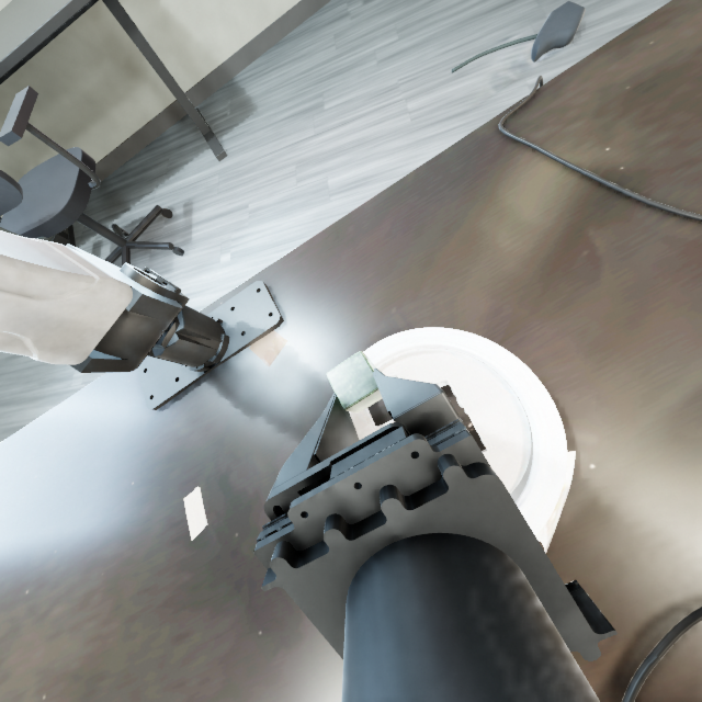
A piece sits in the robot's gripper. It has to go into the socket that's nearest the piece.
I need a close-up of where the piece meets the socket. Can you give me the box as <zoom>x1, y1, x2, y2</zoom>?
<zoom>320, 340, 450, 470</zoom>
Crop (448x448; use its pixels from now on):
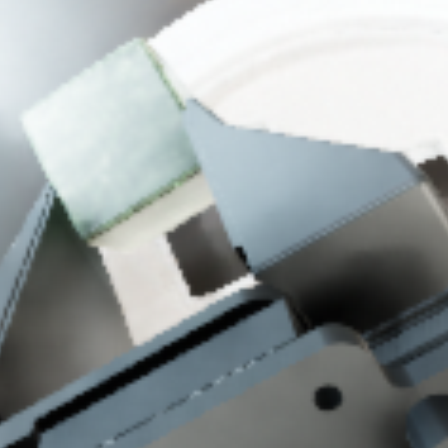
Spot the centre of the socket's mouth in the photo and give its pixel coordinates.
[228, 208]
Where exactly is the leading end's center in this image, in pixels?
[154, 162]
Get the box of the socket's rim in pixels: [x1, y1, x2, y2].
[138, 117, 325, 302]
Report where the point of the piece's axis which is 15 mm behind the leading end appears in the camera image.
[134, 149]
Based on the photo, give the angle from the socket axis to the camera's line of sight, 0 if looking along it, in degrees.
9
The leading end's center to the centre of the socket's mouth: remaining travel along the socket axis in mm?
Hard to tell from nearly end-on: roughly 38 to 62 mm. A look from the side would settle it.
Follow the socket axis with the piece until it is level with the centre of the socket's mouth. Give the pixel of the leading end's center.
[187, 184]
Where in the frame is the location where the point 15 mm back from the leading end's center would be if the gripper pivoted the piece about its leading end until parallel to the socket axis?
[138, 151]
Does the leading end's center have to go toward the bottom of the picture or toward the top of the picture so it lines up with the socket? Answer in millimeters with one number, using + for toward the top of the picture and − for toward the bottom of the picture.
-6.4
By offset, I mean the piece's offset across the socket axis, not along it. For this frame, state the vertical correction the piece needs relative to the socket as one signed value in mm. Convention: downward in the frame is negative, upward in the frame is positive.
-6.4 mm
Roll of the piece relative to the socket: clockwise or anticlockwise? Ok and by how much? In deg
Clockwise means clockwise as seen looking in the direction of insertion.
6 deg anticlockwise
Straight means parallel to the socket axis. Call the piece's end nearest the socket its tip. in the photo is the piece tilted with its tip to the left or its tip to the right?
right
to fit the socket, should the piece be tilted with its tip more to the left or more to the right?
left
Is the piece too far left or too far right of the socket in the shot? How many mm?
Left, 10.4 mm
